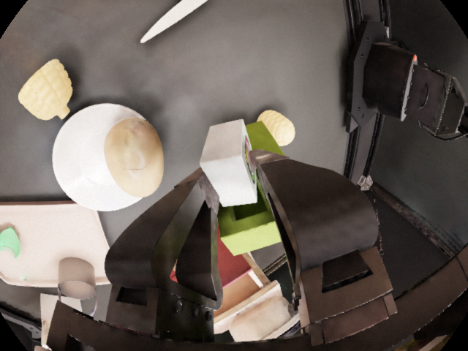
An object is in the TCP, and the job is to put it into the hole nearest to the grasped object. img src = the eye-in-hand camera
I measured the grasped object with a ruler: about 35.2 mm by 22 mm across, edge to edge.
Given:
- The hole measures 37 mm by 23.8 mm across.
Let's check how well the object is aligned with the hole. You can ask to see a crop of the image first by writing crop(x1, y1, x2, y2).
crop(190, 110, 330, 250)
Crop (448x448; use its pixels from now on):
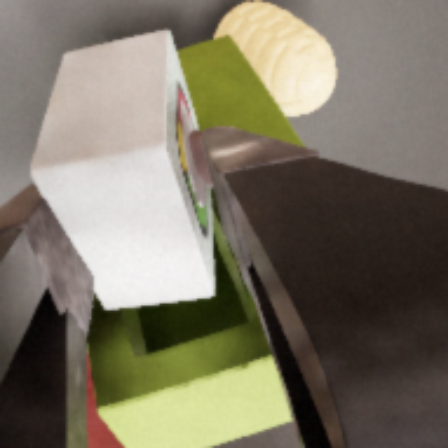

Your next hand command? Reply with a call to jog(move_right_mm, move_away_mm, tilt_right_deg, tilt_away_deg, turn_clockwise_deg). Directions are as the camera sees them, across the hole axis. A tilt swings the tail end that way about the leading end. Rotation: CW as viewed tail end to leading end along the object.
jog(-0.2, -5.4, 1, -1, -14)

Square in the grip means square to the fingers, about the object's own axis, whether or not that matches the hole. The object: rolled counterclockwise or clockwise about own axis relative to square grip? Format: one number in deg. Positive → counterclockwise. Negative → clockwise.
-7
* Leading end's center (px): (162, 235)
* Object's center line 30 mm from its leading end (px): (117, 120)
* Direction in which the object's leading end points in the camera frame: [0.28, 0.68, 0.68]
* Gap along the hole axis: 3.5 mm
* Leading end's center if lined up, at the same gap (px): (168, 254)
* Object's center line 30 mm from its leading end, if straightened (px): (119, 120)
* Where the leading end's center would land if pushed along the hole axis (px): (166, 246)
